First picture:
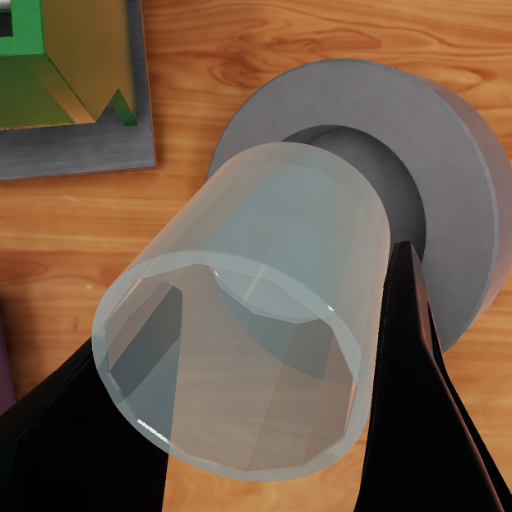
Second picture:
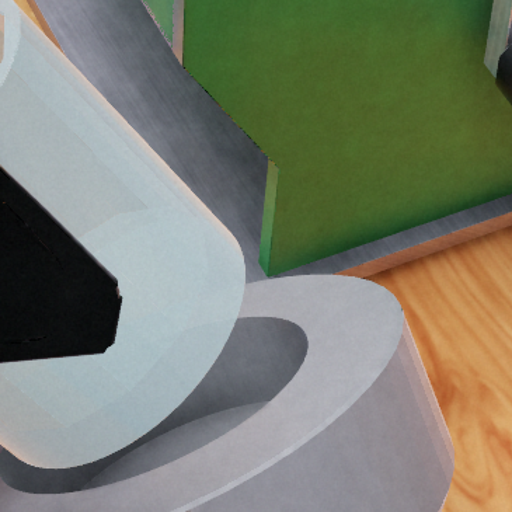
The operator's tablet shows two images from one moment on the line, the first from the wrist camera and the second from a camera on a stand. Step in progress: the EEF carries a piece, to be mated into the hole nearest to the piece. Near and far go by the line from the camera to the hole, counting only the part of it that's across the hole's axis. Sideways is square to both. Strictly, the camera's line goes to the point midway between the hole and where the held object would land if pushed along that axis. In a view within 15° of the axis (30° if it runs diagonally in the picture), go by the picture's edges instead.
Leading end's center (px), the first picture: (290, 236)
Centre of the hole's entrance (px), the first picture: (326, 228)
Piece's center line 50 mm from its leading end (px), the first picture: (245, 333)
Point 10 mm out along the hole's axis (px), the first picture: (311, 232)
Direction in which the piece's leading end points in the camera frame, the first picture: [0.25, -0.46, 0.85]
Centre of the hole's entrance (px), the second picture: (154, 398)
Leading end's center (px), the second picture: (119, 336)
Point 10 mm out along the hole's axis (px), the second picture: (134, 354)
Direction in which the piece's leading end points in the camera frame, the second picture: [0.48, 0.61, 0.63]
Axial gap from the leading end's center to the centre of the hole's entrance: 1.28 cm
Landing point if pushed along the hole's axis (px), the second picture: (144, 391)
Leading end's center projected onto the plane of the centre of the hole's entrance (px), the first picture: (310, 231)
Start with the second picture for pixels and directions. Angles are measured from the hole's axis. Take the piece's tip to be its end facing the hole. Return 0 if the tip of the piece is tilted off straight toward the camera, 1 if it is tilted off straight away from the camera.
1
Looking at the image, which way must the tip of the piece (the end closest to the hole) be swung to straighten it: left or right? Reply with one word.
left
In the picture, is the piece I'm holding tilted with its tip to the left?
No
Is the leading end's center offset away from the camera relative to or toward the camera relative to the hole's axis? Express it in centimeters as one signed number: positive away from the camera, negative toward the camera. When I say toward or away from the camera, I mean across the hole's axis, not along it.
0.57
